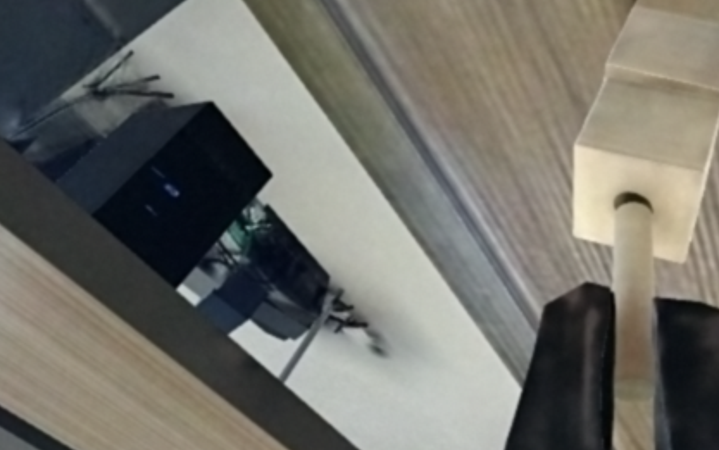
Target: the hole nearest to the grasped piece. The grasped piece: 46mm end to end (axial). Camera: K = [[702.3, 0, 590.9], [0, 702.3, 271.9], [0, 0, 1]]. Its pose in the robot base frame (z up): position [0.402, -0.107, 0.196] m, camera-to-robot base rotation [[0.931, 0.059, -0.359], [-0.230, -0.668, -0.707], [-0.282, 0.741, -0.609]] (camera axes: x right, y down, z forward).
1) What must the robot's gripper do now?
Tilt the grasped piece's tail end 14 degrees left and 4 degrees away from the camera, pivoting on its leading end. Move the grasped piece 0.6 mm left. Then slide it straight in.

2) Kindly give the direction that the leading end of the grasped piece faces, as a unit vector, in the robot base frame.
[-0.25, 0.03, -0.97]

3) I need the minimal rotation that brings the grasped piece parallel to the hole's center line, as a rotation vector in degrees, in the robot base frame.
[-2, -14, 0]

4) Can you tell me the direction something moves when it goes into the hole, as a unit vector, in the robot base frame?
[0.00, 0.00, -1.00]
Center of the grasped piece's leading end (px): [633, 215]
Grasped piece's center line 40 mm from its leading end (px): [634, 361]
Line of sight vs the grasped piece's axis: 44 degrees
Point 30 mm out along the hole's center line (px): [597, 307]
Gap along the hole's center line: 2.6 mm
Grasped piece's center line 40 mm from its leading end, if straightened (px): [582, 357]
